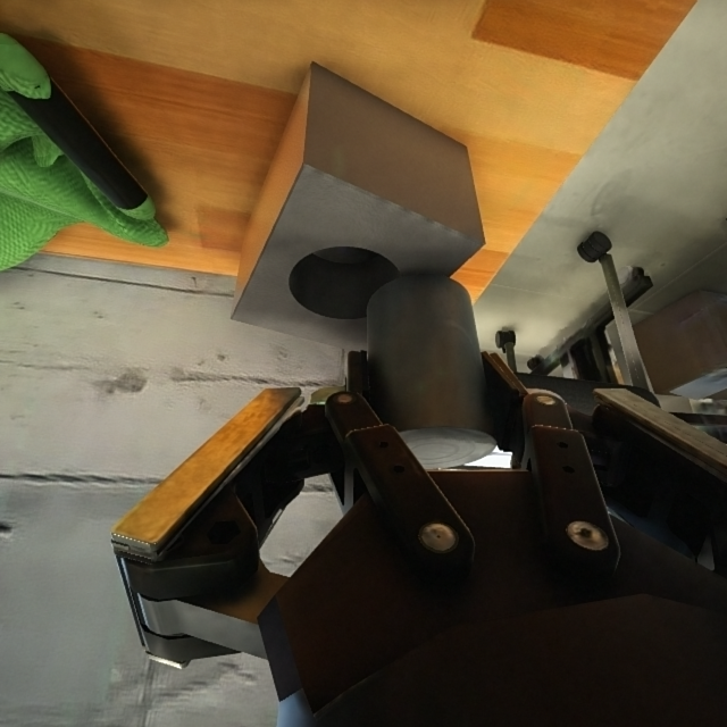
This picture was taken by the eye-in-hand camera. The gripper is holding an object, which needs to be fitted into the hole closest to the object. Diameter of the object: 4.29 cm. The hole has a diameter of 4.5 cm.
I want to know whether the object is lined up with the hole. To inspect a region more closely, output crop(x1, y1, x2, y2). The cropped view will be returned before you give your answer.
crop(120, 70, 570, 520)
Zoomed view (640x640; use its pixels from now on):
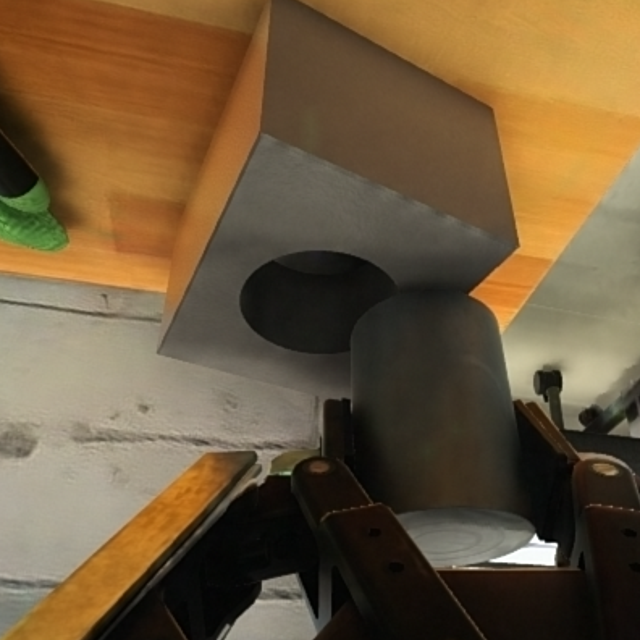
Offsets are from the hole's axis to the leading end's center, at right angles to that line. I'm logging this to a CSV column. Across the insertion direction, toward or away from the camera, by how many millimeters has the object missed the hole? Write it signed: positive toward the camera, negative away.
-12.1
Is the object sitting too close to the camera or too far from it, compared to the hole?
Too far
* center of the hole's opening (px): x=320, y=308
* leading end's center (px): x=423, y=339
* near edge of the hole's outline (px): x=311, y=250
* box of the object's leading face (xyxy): [350, 288, 498, 380]
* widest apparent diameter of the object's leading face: 149 px
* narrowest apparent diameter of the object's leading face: 91 px
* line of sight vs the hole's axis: 51°
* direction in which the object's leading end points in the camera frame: [-0.01, -0.86, 0.51]
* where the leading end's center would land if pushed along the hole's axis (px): x=423, y=329
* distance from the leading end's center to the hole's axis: 31.4 mm
